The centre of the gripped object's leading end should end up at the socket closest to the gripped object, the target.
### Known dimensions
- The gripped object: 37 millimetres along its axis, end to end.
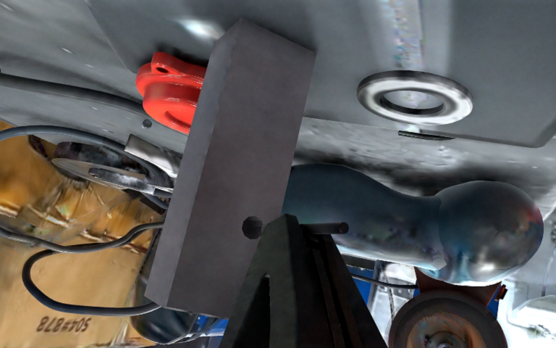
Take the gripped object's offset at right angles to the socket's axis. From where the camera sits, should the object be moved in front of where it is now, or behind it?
behind
